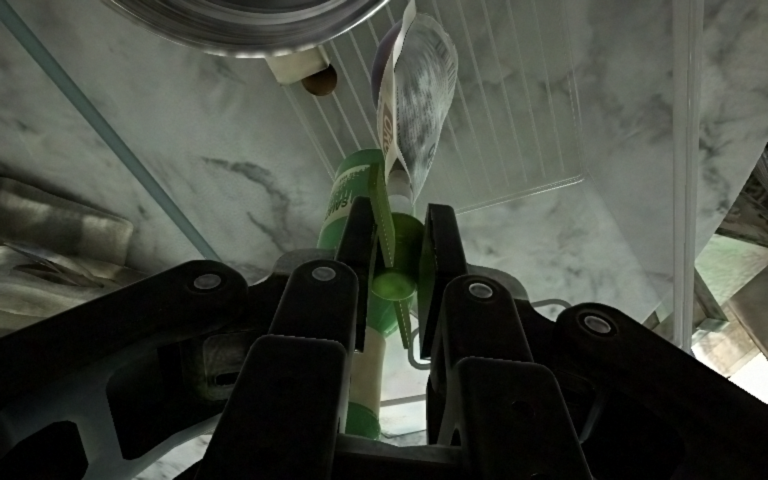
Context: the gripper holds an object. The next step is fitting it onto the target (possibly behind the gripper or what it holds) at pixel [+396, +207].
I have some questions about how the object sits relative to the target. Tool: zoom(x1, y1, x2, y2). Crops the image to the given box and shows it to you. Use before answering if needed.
zoom(310, 130, 500, 320)
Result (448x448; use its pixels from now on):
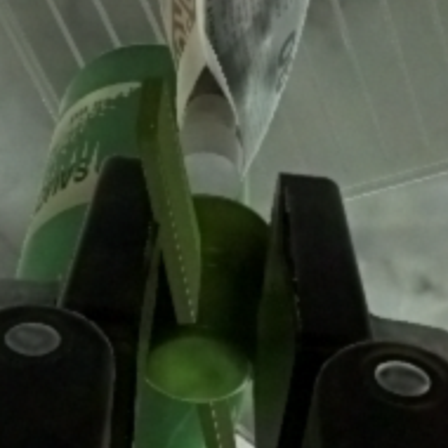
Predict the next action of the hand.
Tilt the object's tail end 5.4° closer to the camera, pivoting on its leading end. Move the object 2.5 mm farther from the camera. Then slide it straight on.
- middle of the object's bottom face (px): [204, 237]
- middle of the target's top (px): [204, 182]
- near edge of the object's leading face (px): [207, 184]
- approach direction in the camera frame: [0.06, -0.65, 0.76]
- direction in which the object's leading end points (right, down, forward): [0.07, -0.71, 0.70]
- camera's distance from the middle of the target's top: 14.5 cm
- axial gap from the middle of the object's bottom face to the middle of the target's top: 14.6 mm
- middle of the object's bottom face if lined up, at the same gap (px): [199, 253]
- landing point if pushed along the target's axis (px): [208, 167]
